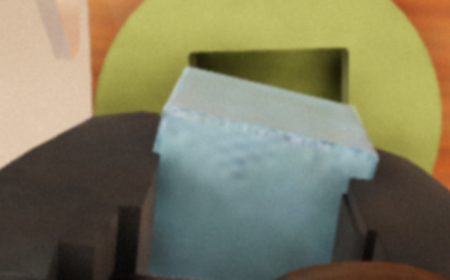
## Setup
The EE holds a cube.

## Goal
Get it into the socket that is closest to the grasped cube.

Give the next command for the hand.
Roll the cube 16° counterclockwise, as seen from its rear end. Move the cube 3.8 mm right. Then guide it straight in.
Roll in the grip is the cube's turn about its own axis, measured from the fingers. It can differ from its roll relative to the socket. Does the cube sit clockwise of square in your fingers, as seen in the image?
Yes
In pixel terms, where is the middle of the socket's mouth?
(271, 128)
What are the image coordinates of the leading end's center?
(250, 168)
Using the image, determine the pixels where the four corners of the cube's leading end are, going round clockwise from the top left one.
(186, 62), (355, 105), (308, 264), (146, 229)
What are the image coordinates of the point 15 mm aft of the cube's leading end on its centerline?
(249, 200)
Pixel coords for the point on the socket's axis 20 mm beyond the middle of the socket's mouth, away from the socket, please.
(272, 159)
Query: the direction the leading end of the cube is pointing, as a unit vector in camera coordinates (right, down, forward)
[-0.10, -0.27, 0.96]
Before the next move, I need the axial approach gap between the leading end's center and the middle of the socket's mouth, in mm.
27.4 mm
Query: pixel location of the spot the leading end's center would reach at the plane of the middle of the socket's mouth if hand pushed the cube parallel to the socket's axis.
(252, 124)
